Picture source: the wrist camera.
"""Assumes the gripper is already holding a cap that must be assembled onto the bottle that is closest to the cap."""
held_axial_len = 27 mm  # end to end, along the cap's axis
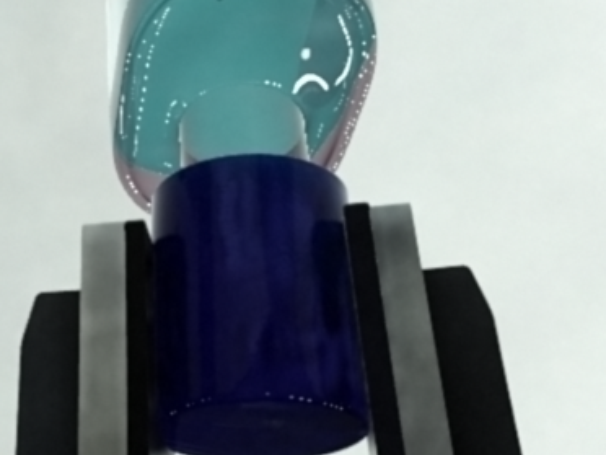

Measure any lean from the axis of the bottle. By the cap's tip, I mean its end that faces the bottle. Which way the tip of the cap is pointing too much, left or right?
It points too much to the right.
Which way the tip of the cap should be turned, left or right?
It should be turned to the left.
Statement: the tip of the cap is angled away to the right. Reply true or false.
true
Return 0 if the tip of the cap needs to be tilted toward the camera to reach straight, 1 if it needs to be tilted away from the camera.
1
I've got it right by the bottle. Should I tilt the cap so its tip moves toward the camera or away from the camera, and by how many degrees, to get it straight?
Tip away from the camera, 11°
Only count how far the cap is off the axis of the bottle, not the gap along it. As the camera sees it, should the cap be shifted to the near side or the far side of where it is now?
the far side
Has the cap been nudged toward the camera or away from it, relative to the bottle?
Toward it
